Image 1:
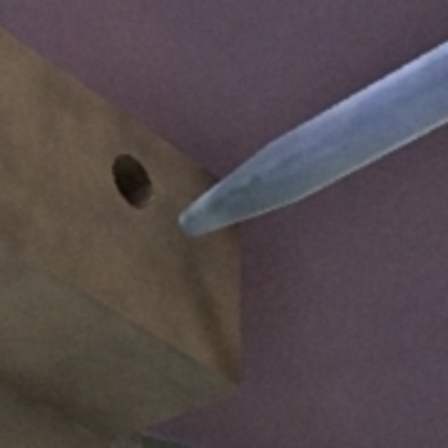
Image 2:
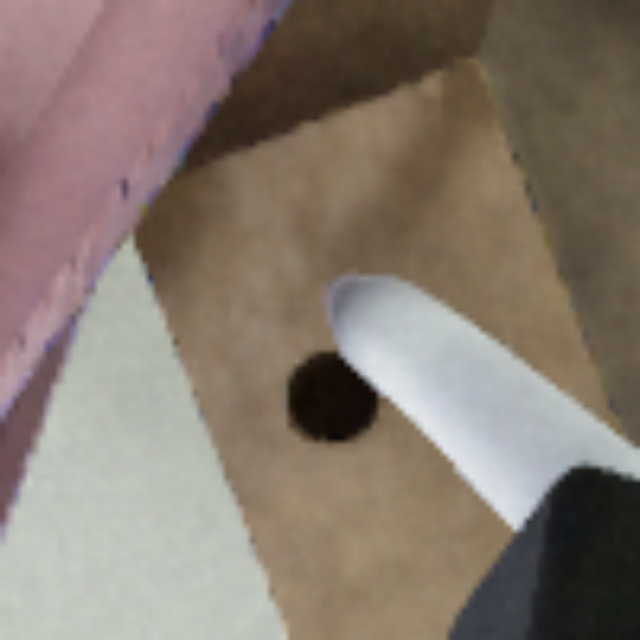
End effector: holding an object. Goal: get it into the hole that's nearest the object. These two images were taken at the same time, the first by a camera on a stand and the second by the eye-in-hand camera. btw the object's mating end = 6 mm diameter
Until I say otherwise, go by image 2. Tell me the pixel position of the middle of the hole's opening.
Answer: [330, 399]

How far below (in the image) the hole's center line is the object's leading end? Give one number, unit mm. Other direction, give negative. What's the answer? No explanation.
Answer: -7.2

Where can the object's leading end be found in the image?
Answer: [345, 296]

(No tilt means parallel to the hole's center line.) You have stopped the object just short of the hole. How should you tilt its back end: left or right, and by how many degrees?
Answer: Left, 10°

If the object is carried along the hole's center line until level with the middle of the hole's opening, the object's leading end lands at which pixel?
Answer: [346, 296]

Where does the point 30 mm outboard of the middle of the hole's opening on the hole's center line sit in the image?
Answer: [321, 409]

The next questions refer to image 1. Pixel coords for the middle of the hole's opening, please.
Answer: [133, 181]

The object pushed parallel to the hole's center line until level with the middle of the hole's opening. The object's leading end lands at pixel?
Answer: [170, 233]

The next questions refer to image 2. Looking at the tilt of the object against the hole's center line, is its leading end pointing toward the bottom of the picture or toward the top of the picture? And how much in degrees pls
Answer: up, 8°

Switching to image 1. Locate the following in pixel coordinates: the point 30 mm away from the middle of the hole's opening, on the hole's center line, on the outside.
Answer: [363, 65]

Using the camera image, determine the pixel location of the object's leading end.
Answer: [190, 223]

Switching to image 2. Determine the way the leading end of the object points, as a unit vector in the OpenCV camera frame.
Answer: [-0.21, -0.15, 0.97]

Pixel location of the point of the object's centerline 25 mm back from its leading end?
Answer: [407, 352]

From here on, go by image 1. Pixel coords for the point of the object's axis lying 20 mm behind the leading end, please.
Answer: [315, 152]

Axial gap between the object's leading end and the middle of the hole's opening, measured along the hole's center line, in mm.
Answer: 2.9 mm
